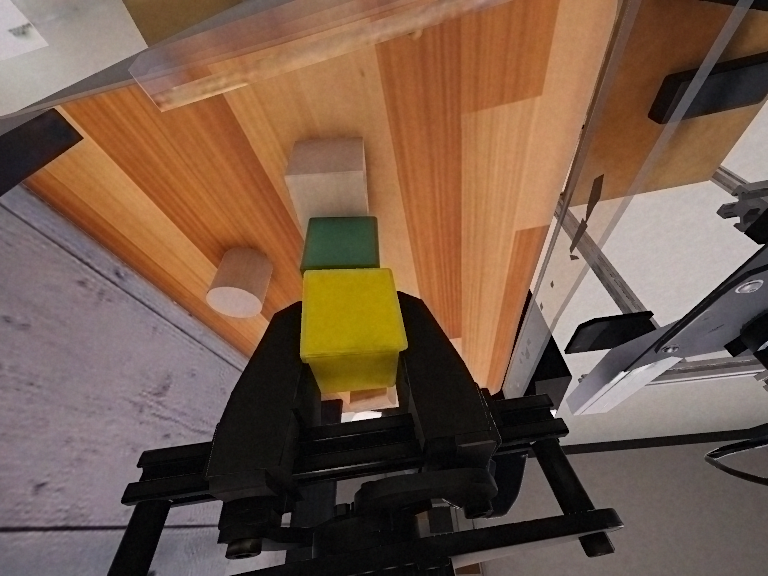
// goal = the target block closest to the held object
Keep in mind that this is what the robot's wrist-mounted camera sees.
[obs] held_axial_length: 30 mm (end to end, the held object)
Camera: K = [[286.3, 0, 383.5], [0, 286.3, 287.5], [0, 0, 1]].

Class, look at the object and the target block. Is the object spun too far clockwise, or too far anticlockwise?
clockwise
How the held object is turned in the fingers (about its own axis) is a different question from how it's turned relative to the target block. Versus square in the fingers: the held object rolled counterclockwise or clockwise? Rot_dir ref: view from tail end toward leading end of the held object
Clockwise
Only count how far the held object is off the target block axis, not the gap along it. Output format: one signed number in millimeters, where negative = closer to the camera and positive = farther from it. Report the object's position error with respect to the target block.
-4
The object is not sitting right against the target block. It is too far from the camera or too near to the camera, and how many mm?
Too near to the camera, by 4 mm.
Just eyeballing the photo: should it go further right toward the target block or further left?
It should go further left.
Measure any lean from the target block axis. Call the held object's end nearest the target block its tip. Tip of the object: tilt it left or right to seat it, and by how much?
Right by 5°
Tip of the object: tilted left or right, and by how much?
Left by 5°
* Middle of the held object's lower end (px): [348, 294]
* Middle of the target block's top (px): [343, 294]
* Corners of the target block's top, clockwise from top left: [297, 269], [380, 267], [380, 314], [312, 316]
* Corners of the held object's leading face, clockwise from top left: [303, 268], [392, 266], [383, 314], [311, 318]
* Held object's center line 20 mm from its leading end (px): [352, 343]
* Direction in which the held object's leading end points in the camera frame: [-0.14, -0.76, 0.63]
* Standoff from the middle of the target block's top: 3 mm
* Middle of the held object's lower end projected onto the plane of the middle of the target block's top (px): [348, 287]
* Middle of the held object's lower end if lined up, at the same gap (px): [343, 301]
